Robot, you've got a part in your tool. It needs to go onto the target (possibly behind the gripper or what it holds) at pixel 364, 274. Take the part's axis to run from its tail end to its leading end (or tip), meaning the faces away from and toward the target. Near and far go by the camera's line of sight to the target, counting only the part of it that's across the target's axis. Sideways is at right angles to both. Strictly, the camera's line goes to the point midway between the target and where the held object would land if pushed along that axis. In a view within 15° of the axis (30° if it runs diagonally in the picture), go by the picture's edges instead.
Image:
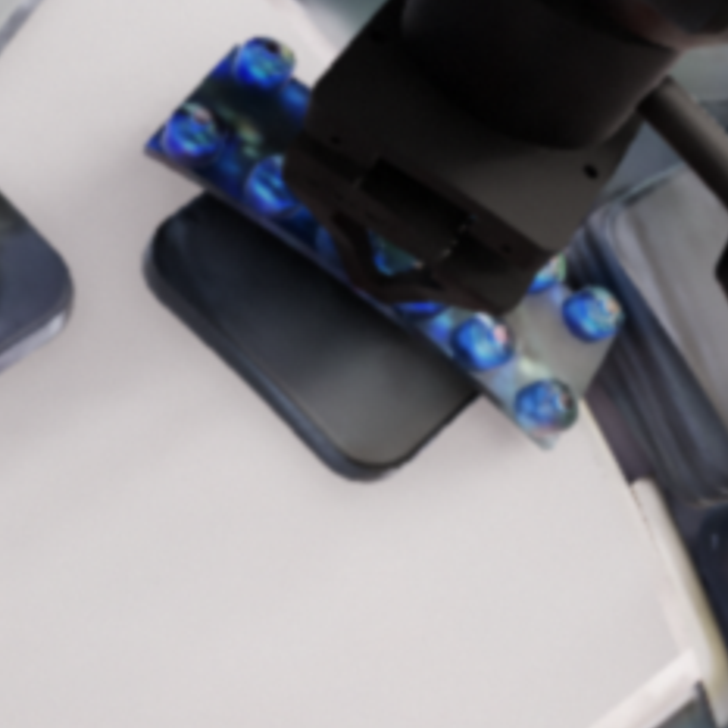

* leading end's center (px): (397, 236)
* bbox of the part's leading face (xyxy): [142, 52, 606, 451]
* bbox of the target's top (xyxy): [126, 95, 562, 494]
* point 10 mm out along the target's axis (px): (374, 263)
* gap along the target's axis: 9 mm
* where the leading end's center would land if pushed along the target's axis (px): (388, 246)
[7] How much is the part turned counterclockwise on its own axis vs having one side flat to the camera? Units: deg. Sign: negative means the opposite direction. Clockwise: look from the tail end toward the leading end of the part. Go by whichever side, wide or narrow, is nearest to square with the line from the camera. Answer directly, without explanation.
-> 9
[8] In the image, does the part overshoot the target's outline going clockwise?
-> No.
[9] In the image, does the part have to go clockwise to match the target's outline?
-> Yes.
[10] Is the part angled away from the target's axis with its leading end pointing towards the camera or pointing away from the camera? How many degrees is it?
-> 0°
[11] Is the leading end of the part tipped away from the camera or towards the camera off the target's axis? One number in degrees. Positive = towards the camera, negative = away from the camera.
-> 0
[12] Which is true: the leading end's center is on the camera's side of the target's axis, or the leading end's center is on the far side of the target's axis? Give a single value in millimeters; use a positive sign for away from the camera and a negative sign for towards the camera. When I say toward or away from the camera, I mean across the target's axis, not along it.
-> 17
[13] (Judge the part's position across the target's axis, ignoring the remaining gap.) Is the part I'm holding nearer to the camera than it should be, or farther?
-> It's farther than it should be.
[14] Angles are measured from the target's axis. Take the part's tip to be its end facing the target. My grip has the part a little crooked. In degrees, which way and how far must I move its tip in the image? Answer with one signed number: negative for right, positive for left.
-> -2°
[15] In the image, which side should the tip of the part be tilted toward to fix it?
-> Right
